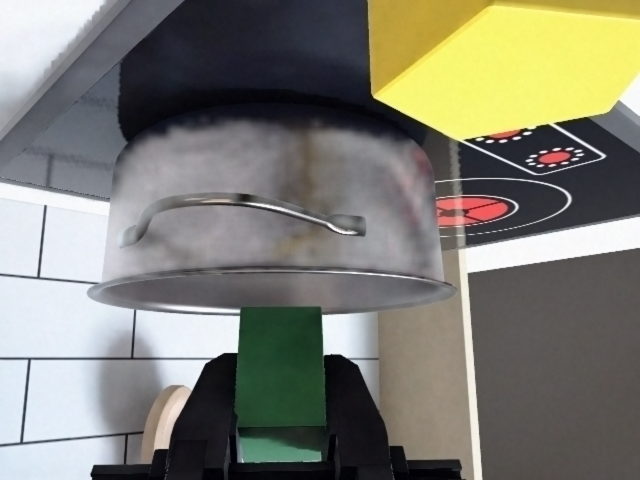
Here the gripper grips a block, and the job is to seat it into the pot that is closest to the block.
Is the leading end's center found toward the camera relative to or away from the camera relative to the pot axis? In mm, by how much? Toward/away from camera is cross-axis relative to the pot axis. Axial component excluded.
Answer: Hard to tell from this view: somewhere between 11.0 mm toward and 2.0 mm away. A closer look or another angle would help.

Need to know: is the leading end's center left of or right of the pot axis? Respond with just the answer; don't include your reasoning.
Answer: Right

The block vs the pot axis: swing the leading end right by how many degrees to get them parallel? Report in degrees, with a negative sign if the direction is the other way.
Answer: -1

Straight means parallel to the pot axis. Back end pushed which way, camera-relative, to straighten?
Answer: Away from the camera.

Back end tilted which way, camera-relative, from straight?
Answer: Toward the camera.
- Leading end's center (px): (282, 332)
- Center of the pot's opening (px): (276, 300)
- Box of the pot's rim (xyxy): [97, 274, 446, 315]
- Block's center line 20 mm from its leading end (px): (281, 389)
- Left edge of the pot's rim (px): (104, 302)
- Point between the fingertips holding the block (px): (281, 383)
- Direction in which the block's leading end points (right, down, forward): [-0.03, -0.82, 0.57]
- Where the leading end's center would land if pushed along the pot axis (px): (282, 300)
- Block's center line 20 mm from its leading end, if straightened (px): (282, 393)
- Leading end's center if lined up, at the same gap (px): (276, 332)
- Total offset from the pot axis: 2.0 mm
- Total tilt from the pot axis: 22 degrees
